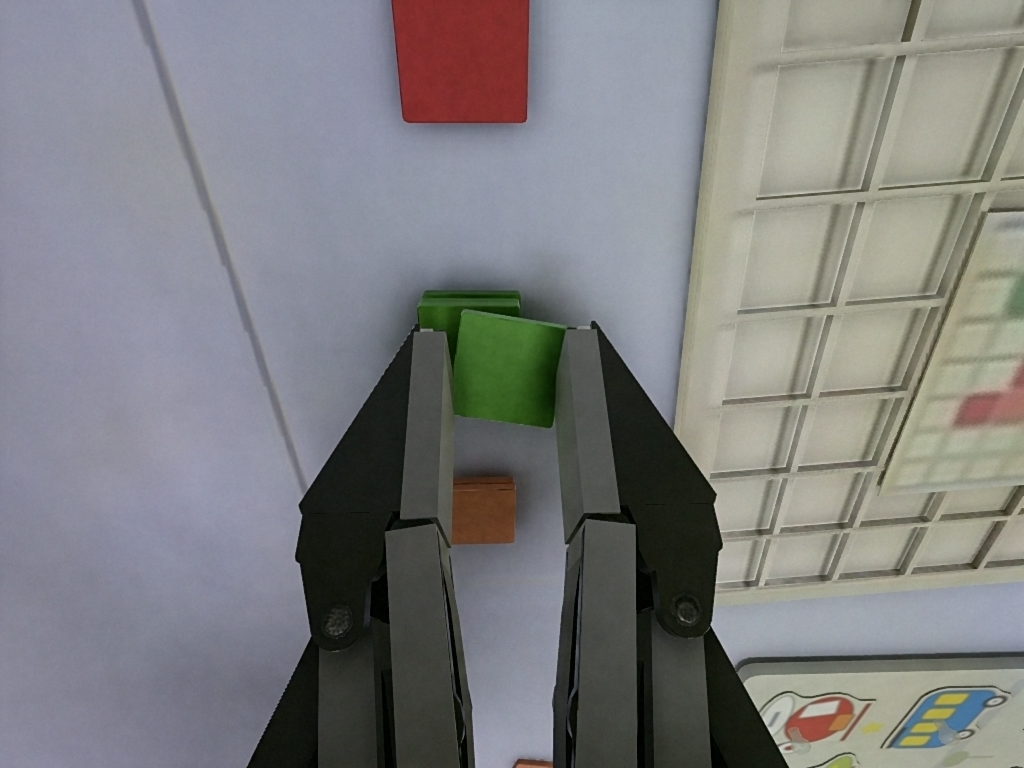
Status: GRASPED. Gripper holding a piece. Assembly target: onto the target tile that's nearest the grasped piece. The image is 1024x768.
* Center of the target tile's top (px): (469, 351)
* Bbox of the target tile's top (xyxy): [416, 305, 520, 393]
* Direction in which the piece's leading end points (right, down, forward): [-0.04, -0.43, 0.90]
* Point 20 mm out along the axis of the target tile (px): (467, 392)
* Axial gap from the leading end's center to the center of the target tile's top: 14.7 mm
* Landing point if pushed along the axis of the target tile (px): (506, 341)

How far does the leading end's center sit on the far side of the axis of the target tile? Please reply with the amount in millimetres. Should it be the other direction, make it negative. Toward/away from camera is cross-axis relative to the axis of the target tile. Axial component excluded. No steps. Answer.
-3.1

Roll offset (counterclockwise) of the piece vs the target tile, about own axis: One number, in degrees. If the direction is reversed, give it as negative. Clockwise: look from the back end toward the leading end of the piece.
-9

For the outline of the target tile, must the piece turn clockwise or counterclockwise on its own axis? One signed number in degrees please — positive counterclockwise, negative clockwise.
9

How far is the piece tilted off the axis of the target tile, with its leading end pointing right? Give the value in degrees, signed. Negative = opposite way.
1

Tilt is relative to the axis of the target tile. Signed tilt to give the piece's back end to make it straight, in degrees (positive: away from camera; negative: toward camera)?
+6°

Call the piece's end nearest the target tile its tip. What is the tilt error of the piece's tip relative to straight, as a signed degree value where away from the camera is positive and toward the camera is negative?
+6°

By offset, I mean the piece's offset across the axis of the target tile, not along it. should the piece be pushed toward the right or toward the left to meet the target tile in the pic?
toward the left

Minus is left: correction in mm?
-9.7 mm

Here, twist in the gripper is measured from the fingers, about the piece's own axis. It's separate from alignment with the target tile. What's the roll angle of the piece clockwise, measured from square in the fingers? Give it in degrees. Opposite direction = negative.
10
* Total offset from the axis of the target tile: 10.2 mm
